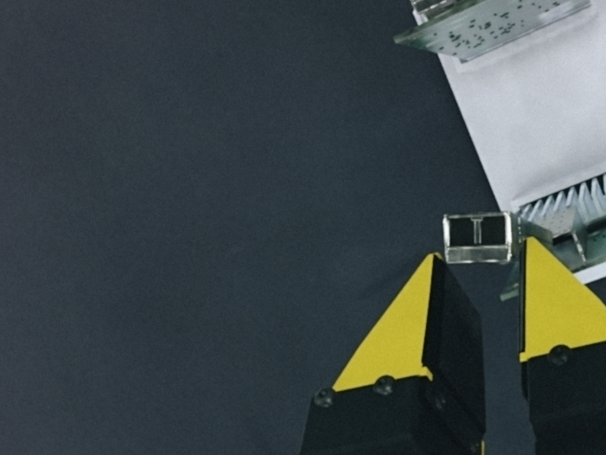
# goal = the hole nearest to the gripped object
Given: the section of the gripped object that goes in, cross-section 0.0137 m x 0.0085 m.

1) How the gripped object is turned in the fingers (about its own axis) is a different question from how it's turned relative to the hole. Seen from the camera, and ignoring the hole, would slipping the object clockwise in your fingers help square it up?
No
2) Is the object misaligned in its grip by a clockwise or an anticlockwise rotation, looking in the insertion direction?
Clockwise
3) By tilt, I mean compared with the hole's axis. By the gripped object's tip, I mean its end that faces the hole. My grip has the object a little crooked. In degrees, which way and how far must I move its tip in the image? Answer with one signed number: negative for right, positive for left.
6°
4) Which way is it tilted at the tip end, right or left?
right
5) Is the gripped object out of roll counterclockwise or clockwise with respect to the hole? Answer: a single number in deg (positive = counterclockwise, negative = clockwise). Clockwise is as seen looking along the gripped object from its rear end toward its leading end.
-19
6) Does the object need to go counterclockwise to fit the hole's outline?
Yes
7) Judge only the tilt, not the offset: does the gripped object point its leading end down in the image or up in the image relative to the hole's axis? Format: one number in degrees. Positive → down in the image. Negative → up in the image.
13
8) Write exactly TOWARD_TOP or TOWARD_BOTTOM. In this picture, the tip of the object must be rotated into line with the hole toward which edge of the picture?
TOWARD_TOP
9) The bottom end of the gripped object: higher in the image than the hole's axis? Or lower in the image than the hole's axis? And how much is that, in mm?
3 mm higher
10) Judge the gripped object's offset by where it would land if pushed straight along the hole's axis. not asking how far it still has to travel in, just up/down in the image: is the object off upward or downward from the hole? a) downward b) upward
b
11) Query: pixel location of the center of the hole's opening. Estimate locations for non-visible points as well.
(552, 257)
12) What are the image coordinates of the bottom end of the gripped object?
(527, 248)
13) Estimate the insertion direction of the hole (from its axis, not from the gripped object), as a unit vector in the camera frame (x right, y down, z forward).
[0.19, -0.21, 0.96]
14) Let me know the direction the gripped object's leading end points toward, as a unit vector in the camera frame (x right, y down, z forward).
[0.28, 0.02, 0.96]
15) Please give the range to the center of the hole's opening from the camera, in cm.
21.9 cm
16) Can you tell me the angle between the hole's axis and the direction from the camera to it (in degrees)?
12
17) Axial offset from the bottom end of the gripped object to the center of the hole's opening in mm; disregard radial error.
Can't tell exactly from nearly end-on: probably 0 to 15 mm. A side view would settle it.
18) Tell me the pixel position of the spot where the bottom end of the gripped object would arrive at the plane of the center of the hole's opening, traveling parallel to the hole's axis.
(528, 245)
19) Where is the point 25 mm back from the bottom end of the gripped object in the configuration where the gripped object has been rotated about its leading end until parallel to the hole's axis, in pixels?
(518, 268)
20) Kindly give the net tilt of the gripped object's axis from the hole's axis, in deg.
15
